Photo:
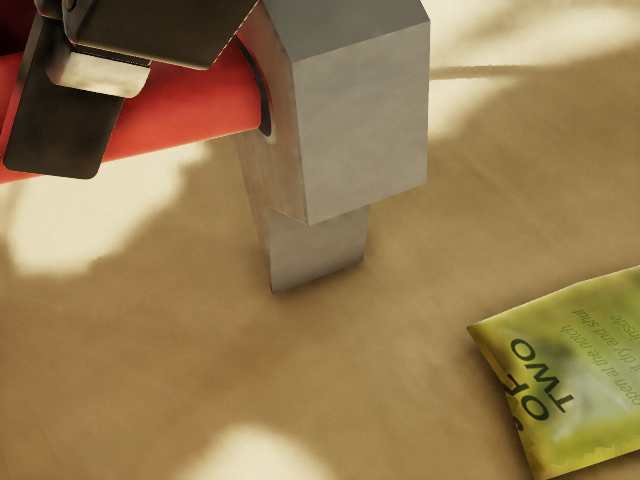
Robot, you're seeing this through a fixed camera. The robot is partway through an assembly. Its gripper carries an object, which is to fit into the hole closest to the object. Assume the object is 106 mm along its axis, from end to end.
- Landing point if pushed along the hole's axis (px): (236, 68)

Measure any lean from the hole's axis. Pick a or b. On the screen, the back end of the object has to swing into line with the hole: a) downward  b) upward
a

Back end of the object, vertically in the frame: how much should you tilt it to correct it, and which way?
4°, down

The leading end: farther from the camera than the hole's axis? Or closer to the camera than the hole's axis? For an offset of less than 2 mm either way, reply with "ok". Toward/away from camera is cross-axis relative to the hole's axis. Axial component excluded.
ok

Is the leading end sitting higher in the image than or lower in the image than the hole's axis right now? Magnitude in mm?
0.0 mm
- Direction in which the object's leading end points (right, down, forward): [0.90, -0.27, 0.33]
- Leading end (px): (233, 69)
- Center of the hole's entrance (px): (236, 68)

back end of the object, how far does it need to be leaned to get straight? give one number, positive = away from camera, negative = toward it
+4°

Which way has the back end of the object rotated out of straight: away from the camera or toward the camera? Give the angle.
Toward the camera, 4°
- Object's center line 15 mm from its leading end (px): (179, 80)
